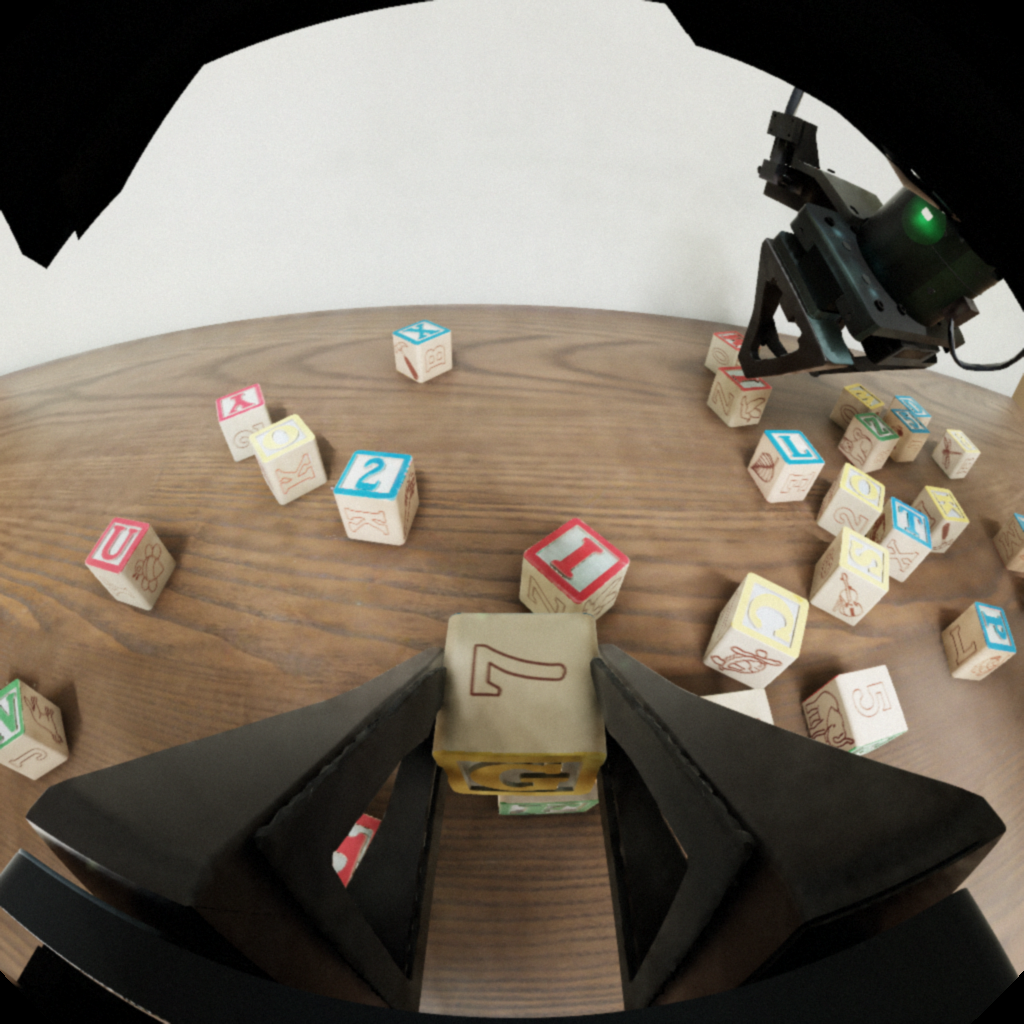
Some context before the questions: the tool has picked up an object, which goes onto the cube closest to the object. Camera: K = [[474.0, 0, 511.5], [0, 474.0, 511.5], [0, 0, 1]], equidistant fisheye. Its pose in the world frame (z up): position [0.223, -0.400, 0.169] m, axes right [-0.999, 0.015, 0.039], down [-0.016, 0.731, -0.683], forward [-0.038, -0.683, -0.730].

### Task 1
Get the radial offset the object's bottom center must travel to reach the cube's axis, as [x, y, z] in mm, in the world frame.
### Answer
[-9.6, -2.0, 0.0]

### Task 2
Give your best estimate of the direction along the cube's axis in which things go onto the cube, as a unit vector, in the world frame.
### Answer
[0.00, 0.00, -1.00]

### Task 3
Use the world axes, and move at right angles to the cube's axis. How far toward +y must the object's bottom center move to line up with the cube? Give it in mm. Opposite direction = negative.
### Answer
-2.0

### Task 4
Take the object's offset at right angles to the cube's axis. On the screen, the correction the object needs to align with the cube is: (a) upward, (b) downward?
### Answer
(a) upward

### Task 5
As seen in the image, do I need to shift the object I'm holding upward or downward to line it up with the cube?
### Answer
upward

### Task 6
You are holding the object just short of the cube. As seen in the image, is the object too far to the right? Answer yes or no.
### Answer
No

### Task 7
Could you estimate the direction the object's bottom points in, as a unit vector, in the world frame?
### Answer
[-0.07, 0.08, -0.99]

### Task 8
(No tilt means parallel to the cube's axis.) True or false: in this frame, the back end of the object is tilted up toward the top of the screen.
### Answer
True

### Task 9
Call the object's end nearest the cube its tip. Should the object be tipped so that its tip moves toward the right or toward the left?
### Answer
Its tip should move toward the left.

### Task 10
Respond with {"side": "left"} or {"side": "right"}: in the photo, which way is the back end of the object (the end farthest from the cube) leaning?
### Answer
{"side": "left"}

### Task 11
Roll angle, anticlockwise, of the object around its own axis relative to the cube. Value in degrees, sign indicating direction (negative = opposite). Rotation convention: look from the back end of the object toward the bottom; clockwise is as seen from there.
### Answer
-2

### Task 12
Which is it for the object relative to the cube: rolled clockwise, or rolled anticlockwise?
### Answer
Clockwise

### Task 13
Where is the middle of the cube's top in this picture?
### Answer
(550, 753)

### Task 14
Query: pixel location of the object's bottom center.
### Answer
(523, 735)

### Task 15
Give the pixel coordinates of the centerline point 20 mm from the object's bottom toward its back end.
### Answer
(521, 701)

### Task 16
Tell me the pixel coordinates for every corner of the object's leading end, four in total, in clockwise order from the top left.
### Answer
(465, 679), (582, 679), (588, 795), (455, 793)

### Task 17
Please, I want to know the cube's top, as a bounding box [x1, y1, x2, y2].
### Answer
[500, 705, 603, 804]

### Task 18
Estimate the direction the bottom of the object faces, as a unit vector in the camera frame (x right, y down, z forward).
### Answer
[0.04, 0.74, 0.67]

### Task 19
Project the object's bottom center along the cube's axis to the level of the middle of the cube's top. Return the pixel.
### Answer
(517, 760)

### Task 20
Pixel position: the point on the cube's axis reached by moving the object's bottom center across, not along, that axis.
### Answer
(563, 726)

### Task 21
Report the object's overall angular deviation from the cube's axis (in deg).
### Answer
6°
